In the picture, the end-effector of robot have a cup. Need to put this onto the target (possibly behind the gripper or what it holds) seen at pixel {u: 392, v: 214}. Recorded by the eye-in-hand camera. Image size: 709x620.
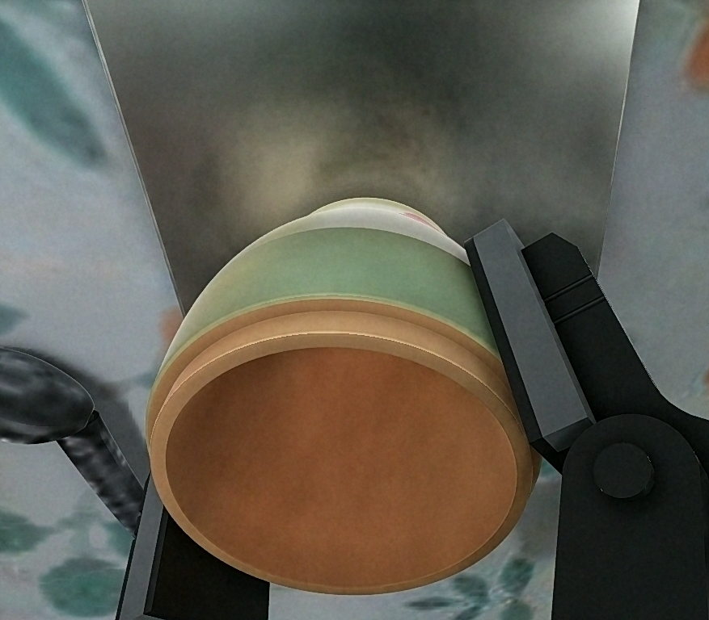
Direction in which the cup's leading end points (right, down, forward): [0.00, -0.54, 0.84]
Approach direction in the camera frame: [-0.13, -0.54, 0.83]
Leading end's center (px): (370, 283)

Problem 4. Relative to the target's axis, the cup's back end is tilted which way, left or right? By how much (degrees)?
Left, 8°

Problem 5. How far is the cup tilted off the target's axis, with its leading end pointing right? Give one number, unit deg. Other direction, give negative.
+8
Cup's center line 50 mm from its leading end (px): (347, 455)

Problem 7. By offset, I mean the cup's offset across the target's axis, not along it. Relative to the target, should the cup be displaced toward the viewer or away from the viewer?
Toward the viewer

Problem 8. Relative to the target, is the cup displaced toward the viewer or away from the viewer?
Away from the viewer

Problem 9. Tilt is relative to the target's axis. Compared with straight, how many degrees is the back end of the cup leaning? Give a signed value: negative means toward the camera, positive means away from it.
-2°

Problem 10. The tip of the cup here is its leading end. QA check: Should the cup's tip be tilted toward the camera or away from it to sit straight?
The tip should be tilted 2° toward the camera.
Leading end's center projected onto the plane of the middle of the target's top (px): (367, 265)
